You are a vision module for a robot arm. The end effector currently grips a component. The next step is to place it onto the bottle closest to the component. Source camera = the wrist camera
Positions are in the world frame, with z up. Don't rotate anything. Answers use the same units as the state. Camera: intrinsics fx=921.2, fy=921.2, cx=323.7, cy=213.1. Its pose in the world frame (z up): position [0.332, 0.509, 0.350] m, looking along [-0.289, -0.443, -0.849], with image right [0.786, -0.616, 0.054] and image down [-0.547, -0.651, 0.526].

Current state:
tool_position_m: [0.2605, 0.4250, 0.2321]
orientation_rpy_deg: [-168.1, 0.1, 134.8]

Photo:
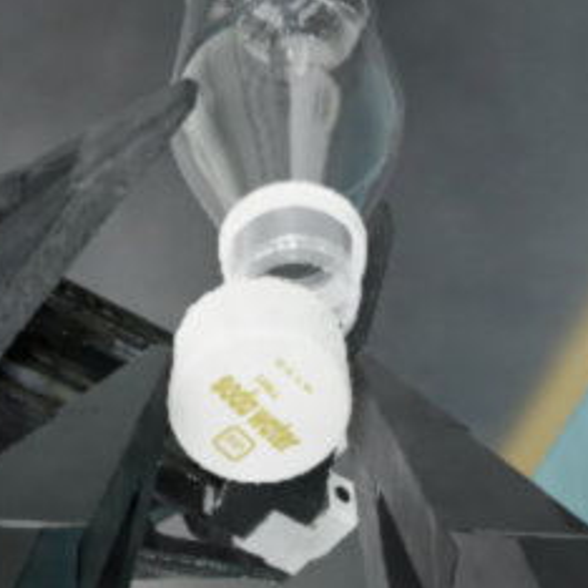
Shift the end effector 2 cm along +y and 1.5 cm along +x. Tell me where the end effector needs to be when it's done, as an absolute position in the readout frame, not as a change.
[0.2755, 0.4450, 0.2321]
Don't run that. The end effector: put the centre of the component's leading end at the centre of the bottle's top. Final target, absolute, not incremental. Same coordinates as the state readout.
[0.2637, 0.4181, 0.2153]
